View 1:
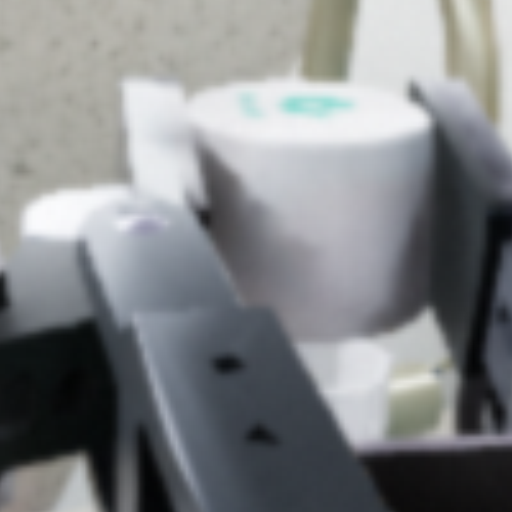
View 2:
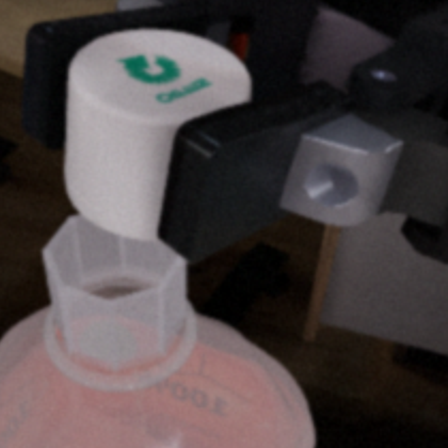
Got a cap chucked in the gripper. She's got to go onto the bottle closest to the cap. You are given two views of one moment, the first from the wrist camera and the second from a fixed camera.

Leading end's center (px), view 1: (298, 290)
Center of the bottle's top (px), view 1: (294, 358)
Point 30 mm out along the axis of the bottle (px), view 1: (307, 138)
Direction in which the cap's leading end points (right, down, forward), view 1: [-0.01, 0.96, 0.29]
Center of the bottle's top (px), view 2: (114, 251)
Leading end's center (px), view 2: (155, 183)
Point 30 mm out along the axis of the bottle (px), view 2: (104, 120)
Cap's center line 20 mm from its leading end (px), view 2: (160, 87)
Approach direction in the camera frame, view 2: [-0.05, 0.67, 0.74]
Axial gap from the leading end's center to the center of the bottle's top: 12.7 mm
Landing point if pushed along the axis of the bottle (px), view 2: (156, 233)
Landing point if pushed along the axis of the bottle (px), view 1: (292, 385)

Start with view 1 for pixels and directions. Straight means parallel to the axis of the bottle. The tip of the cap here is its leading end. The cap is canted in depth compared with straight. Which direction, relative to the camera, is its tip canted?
Away from the camera

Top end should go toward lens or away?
away

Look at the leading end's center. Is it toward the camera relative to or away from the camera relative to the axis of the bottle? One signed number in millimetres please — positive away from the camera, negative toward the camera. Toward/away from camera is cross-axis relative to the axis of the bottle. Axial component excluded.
-9.5

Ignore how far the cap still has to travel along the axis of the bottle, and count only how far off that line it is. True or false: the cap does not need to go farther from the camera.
False
